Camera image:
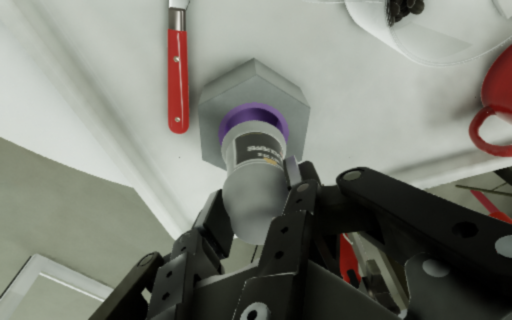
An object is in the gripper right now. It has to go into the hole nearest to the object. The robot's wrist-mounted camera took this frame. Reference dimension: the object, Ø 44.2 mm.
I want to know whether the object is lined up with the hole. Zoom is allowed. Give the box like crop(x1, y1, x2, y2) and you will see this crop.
crop(130, 40, 350, 260)
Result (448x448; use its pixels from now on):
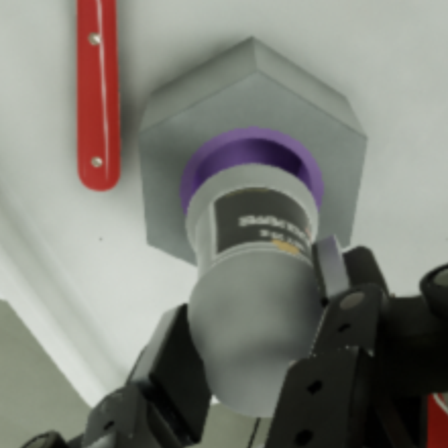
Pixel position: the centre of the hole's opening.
(251, 194)
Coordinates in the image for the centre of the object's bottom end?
(252, 222)
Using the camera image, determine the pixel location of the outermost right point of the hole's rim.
(312, 189)
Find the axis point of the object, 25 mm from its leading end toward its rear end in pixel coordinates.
(256, 266)
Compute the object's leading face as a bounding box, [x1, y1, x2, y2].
[187, 162, 317, 273]
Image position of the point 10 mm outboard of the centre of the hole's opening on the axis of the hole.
(253, 208)
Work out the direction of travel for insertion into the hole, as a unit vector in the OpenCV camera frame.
[-0.05, -0.57, 0.82]
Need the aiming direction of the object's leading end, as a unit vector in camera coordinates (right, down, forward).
[-0.05, -0.56, 0.82]
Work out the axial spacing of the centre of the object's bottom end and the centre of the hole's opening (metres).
0.0239 m
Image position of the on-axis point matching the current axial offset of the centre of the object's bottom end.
(254, 229)
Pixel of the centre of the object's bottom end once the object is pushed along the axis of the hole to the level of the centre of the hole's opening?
(249, 187)
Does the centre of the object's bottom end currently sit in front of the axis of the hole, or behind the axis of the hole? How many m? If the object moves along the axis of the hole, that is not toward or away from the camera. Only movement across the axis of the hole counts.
in front, 0.0030 m
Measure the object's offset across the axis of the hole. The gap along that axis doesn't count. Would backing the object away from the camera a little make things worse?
No
